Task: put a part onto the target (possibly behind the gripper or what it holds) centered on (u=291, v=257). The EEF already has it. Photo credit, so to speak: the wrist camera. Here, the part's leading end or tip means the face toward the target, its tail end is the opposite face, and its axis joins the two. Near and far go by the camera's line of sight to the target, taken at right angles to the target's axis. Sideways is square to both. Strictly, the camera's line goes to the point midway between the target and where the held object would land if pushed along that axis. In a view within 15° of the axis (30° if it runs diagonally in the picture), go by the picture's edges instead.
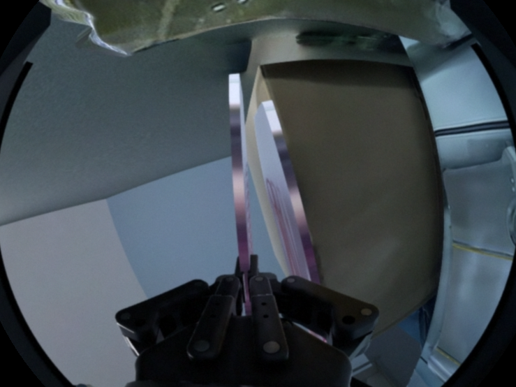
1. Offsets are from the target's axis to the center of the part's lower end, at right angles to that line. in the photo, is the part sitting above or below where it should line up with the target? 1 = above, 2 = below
1
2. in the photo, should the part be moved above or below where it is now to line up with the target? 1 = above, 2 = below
2
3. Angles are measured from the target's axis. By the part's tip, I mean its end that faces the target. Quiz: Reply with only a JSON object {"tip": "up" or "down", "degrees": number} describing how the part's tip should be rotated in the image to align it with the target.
{"tip": "up", "degrees": 14}
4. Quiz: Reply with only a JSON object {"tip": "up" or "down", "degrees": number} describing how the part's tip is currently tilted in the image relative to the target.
{"tip": "down", "degrees": 14}
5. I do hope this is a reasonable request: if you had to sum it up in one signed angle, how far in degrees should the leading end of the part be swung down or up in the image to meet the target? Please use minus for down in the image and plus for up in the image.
+14°
